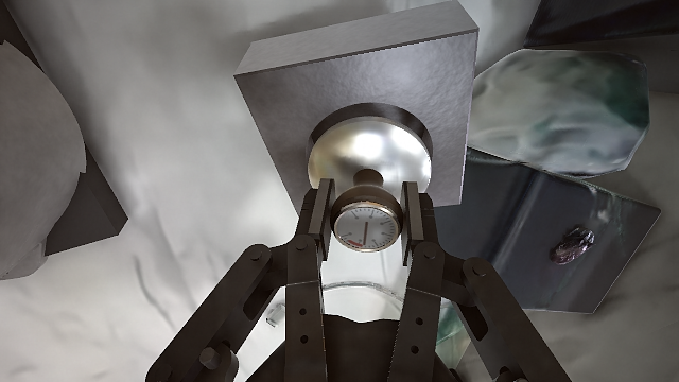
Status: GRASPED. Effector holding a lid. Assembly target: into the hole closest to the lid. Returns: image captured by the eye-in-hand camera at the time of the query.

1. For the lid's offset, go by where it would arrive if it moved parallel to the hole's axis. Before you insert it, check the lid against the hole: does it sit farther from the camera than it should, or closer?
Farther
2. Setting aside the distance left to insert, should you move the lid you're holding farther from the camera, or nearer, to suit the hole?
Nearer
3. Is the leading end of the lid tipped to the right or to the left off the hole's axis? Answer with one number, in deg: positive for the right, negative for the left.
3
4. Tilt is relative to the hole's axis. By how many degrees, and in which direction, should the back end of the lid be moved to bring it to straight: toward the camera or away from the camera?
8°, away from the camera
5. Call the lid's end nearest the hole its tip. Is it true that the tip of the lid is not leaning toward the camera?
Yes
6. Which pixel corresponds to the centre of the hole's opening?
x=368, y=158
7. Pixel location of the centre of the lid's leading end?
x=368, y=172
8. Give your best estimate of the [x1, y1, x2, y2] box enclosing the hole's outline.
[305, 102, 433, 201]
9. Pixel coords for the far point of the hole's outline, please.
x=370, y=201
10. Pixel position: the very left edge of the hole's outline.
x=306, y=162
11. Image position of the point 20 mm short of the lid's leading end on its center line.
x=367, y=193
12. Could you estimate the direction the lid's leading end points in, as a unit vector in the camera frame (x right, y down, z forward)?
[0.10, -0.62, 0.78]
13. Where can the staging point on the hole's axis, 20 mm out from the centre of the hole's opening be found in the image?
x=369, y=181
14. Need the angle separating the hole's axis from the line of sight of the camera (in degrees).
40
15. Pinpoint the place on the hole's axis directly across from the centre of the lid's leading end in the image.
x=368, y=167
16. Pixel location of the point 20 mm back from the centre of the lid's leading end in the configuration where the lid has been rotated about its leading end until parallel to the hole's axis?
x=369, y=197
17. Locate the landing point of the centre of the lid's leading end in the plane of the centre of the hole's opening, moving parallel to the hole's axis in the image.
x=368, y=163
